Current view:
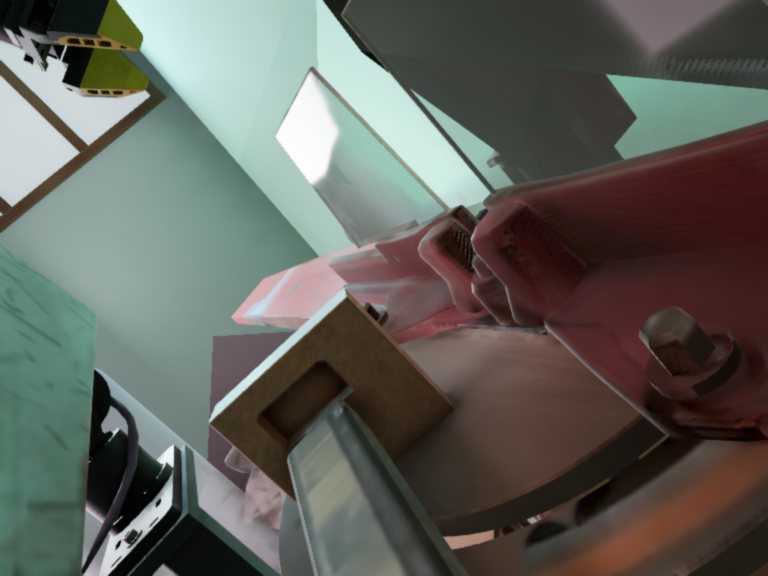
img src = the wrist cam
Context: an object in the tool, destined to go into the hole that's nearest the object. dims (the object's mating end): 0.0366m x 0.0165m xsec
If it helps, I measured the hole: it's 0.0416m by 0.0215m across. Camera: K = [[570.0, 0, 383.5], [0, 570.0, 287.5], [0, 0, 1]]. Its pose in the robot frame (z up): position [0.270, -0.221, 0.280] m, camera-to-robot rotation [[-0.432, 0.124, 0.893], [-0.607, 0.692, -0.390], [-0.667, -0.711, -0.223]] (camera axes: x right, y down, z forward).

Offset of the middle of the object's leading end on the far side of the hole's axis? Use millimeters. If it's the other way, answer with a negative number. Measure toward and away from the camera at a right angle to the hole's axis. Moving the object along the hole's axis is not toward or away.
14.7

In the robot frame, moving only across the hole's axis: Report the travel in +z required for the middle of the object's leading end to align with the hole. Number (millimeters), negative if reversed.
16.9

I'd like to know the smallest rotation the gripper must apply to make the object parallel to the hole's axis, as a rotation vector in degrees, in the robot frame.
[2, 3, -13]

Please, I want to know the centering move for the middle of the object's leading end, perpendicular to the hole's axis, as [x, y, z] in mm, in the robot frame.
[-1.4, -3.0, 16.9]

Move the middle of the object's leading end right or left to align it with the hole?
Left

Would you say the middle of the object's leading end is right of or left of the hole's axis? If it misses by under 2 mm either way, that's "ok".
Right

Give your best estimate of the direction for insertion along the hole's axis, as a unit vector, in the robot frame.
[0.90, -0.44, 0.00]

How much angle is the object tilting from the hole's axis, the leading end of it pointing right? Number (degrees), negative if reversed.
-11.5

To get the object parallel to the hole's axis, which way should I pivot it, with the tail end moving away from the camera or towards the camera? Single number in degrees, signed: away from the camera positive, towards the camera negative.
6.1

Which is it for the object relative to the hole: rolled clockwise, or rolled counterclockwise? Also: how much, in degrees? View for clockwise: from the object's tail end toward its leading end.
2.1 degrees counterclockwise
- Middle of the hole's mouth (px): (304, 404)
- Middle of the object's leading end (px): (325, 439)
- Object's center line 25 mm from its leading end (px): (339, 459)
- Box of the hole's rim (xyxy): [252, 356, 354, 451]
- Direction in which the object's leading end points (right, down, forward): [-0.32, -0.08, 0.94]
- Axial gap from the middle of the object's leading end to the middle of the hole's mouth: 4.5 mm
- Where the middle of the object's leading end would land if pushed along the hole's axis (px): (324, 434)
